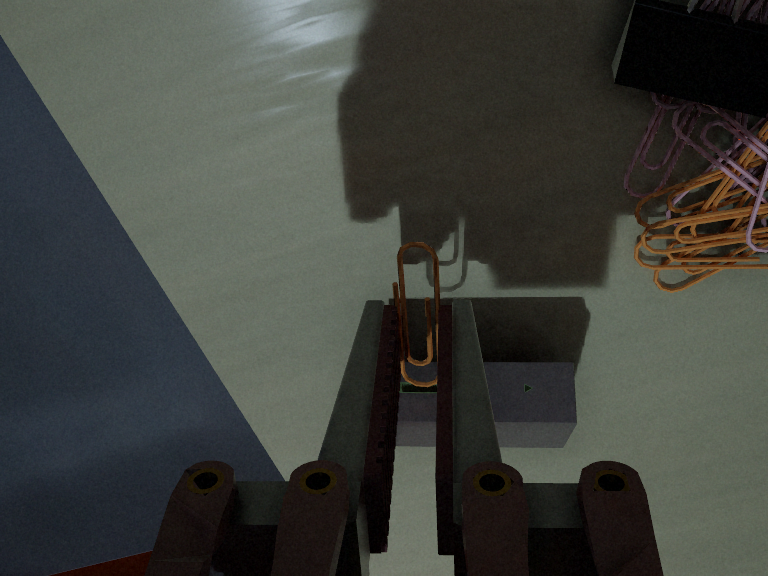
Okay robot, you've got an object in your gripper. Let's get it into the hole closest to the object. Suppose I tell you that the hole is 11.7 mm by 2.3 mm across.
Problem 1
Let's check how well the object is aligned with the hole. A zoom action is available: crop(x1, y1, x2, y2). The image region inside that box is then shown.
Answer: crop(340, 300, 510, 470)
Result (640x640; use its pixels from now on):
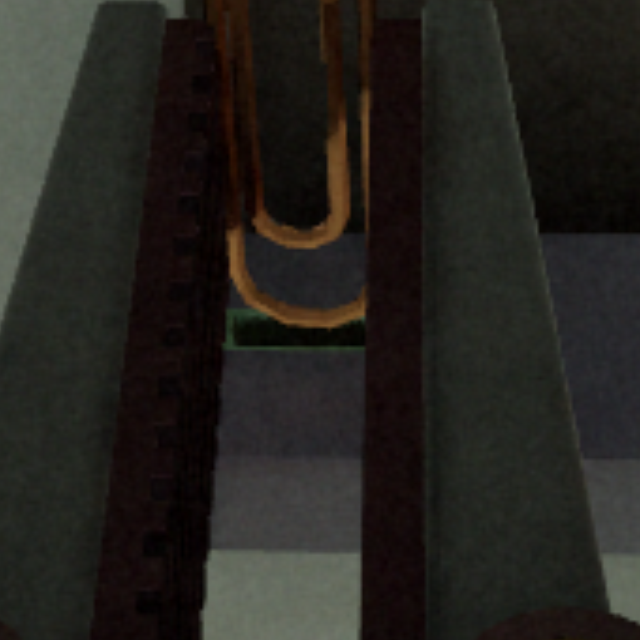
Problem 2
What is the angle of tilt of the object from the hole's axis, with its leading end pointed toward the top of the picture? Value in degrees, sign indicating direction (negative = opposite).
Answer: -24
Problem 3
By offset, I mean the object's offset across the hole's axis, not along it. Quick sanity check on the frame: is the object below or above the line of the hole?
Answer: Below
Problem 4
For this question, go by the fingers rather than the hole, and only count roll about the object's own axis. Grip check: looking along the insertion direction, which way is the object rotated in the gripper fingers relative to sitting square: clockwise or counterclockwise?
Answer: Clockwise
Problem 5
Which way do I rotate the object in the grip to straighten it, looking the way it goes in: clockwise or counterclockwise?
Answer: counterclockwise
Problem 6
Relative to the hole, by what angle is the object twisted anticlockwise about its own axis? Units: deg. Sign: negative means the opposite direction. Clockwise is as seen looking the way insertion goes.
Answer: -6
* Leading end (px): [309, 322]
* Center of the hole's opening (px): [318, 330]
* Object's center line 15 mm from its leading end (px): [299, 169]
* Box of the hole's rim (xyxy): [230, 312, 405, 347]
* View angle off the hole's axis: 15°
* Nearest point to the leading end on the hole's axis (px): [315, 309]
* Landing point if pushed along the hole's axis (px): [312, 342]
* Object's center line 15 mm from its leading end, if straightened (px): [300, 258]
